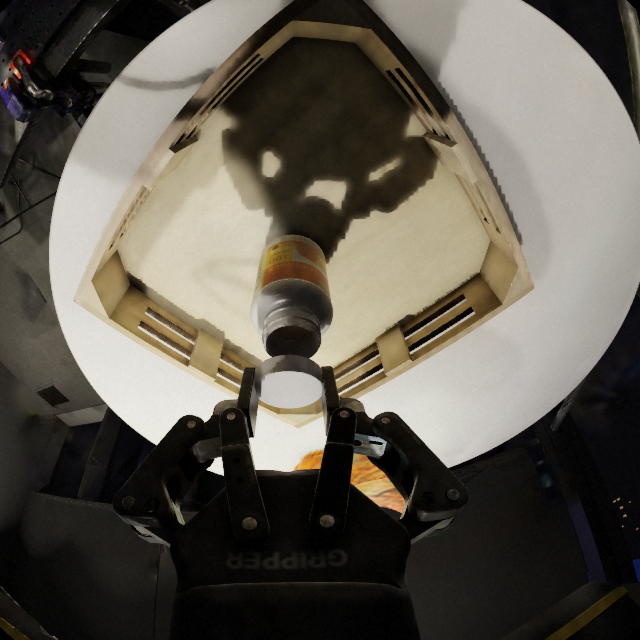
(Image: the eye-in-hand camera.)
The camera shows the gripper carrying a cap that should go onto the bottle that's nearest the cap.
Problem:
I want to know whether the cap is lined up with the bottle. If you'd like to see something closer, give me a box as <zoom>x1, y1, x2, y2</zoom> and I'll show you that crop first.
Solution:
<zoom>250, 300, 360, 410</zoom>
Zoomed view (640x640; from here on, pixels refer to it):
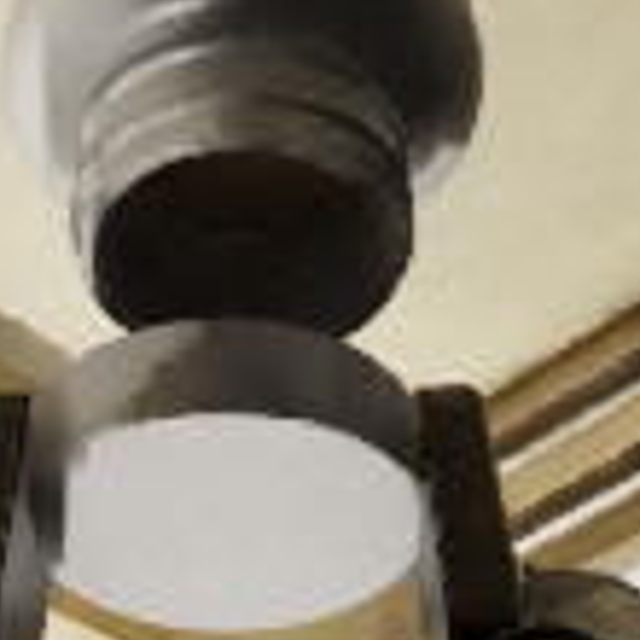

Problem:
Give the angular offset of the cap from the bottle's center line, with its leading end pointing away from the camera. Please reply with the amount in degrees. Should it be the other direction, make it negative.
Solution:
-3

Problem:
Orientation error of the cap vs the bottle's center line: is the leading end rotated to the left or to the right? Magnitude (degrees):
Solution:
0°

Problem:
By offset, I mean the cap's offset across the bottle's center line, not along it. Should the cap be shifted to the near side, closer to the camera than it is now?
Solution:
Yes

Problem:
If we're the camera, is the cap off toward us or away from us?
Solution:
away from us
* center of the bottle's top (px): (241, 260)
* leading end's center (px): (225, 443)
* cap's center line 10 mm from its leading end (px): (226, 525)
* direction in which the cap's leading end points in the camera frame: [-0.07, -0.70, 0.71]
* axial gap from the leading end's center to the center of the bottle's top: 18.4 mm
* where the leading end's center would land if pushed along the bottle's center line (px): (226, 311)
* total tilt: 3°
